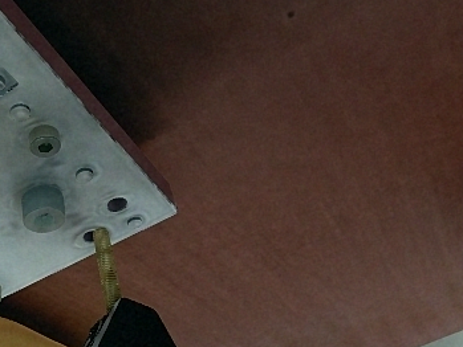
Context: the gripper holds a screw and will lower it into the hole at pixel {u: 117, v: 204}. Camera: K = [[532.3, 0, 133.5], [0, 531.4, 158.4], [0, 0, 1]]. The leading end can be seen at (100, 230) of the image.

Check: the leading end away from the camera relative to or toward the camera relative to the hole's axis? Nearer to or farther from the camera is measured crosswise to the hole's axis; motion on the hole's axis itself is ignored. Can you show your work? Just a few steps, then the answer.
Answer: Leading end at (100, 230), hole at (117, 204)
Gap along the axis ≈ 10.1 mm
Pushed straight in, it lands at (95, 204)
Its miss has a component of 5.2 px toward the camera
Scale that way ≈ 1.92 px/mm
Offset = 5.2 / 1.92 = 2.7 mm
Final answer: toward
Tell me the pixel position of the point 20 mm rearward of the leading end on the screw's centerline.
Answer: (111, 288)
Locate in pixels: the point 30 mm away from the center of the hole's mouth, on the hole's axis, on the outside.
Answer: (136, 287)
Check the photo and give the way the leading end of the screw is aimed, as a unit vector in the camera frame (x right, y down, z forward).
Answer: [-0.20, -0.72, 0.67]
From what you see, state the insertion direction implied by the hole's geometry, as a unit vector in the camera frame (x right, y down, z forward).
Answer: [-0.20, -0.72, 0.66]
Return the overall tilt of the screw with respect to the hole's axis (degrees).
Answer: 0 deg
